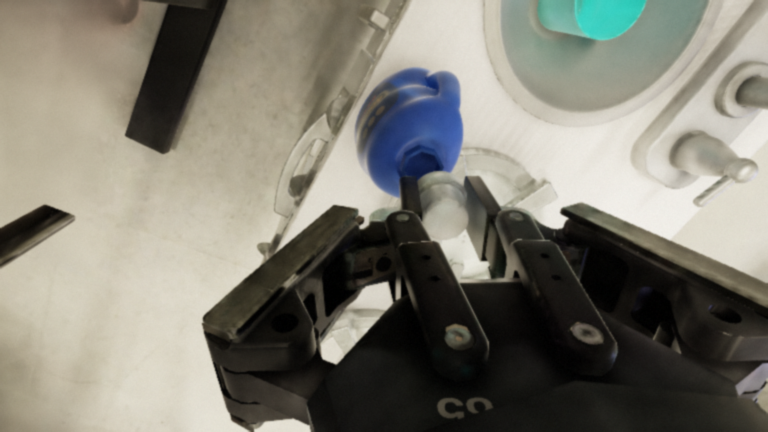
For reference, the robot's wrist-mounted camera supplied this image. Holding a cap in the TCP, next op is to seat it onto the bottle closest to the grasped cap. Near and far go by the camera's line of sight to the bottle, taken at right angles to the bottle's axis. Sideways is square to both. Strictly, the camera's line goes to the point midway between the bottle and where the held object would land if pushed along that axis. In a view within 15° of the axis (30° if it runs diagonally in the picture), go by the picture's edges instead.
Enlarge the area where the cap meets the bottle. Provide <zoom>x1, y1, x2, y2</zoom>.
<zoom>380, 140, 520, 280</zoom>
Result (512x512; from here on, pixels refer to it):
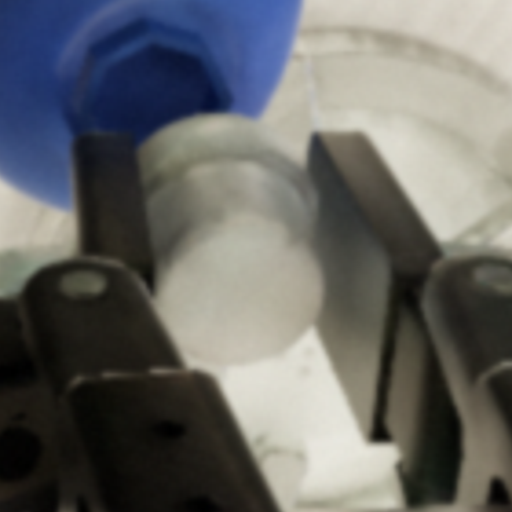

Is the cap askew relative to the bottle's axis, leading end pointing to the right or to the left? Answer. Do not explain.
Right

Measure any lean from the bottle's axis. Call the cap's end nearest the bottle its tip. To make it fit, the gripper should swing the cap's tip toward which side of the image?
Left

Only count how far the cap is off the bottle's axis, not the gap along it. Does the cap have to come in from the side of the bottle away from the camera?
Yes

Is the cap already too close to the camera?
No

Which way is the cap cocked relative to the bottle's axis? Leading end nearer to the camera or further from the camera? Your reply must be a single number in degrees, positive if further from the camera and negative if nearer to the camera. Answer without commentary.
-3

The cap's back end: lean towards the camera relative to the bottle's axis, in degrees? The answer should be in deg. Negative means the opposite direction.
-3

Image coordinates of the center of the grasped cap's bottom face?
(211,199)

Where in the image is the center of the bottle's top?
(155,108)

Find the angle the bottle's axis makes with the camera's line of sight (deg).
22

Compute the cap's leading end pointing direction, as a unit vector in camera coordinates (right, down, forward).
[-0.02, -0.52, 0.85]

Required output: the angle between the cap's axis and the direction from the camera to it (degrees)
30

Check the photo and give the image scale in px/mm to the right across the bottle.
8.1

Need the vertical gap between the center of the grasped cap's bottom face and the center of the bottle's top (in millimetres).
4.6
